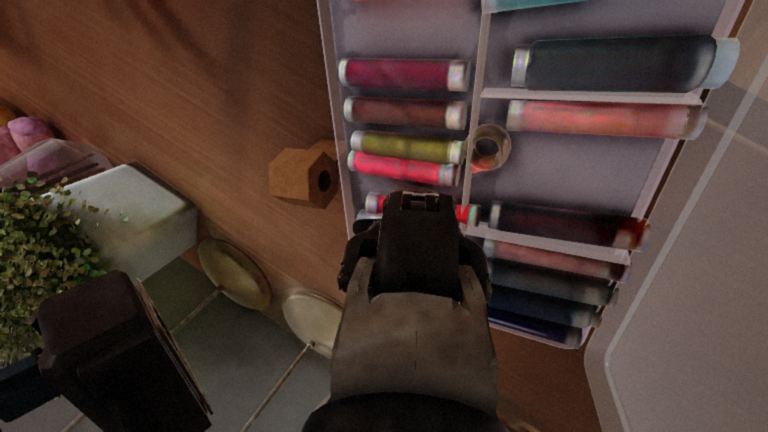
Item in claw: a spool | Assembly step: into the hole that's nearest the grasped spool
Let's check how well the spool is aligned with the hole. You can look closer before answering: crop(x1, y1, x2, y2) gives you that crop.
crop(290, 120, 400, 230)
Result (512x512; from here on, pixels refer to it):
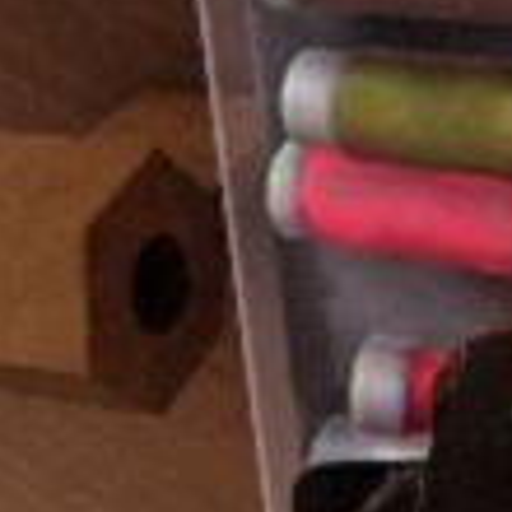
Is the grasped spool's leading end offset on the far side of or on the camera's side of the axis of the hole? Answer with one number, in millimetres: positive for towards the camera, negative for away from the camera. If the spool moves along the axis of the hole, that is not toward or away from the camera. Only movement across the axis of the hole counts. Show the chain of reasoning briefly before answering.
Leading end at (364, 383), hole at (160, 284)
Gap along the axis ≈ 31.8 mm
Pushed straight in, it lands at (152, 353)
Its miss has a component of 0.3 px away from the camera
Scale that way ≈ 4.32 px/mm
Offset = 0.3 / 4.32 = 0.1 mm
Answer: -0.1
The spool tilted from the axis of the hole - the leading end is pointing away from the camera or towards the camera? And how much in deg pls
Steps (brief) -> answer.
If it were straight, the spool would be seen about 64° from end-on
It's seen about 75° from end-on
Its tail end leans 75 - 64 = 11° away from the camera, so its leading end points towards the camera
Answer: 11 deg towards
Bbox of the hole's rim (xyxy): [130, 233, 188, 335]
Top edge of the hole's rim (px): (166, 233)
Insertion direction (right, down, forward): [-0.91, -0.14, 0.39]
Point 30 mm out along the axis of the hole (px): (360, 308)
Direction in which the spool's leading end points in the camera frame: [-0.97, -0.13, 0.20]
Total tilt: 12 deg
